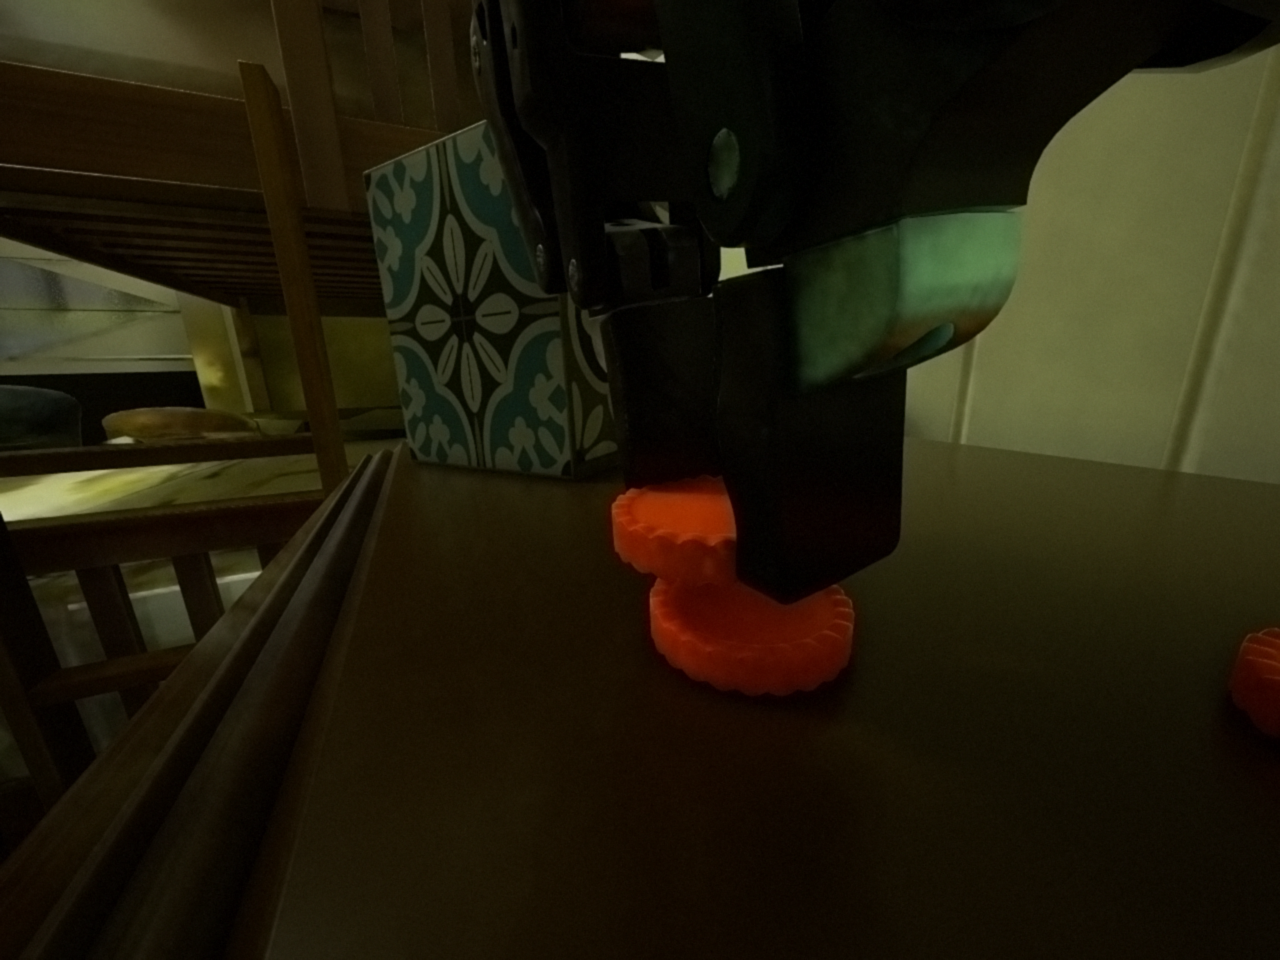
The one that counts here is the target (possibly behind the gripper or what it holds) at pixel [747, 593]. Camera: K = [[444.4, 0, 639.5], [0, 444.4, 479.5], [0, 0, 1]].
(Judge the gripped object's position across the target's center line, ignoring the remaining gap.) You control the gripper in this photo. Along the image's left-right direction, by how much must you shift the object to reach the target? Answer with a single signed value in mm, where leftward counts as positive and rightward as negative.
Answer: -5.6 mm
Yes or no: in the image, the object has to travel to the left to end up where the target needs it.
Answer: No
